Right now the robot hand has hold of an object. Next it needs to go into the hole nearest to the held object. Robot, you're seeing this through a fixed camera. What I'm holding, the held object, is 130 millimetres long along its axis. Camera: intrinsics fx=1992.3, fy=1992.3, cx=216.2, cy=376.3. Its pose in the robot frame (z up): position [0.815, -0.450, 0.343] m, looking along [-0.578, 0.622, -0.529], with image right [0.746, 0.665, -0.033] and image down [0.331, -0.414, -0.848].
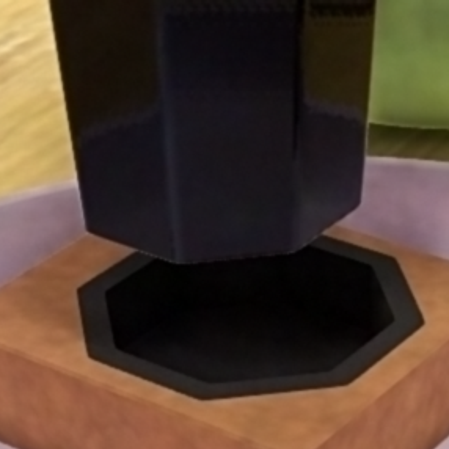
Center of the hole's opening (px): [247, 305]
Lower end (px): [217, 195]
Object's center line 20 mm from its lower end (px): [212, 96]
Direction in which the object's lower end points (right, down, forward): [0.04, 0.84, 0.54]
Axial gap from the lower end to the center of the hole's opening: 26 mm
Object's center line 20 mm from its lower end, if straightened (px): [213, 96]
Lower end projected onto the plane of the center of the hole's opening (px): [221, 318]
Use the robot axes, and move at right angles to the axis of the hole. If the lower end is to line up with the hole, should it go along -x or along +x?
+x
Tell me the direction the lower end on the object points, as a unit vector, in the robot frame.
[0.00, 0.01, -1.00]
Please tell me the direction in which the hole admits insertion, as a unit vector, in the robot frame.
[0.00, 0.00, -1.00]
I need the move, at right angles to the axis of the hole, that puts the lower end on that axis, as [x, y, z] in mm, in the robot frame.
[0.8, 6.7, 0.0]
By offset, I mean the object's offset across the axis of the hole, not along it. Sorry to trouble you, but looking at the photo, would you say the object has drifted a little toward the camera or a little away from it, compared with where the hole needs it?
toward
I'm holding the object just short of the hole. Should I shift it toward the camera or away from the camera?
I should shift it away from the camera.
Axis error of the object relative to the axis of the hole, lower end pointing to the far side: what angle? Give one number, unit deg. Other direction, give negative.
0
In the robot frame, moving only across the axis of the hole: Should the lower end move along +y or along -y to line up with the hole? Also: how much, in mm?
7 mm +y
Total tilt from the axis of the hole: 1°
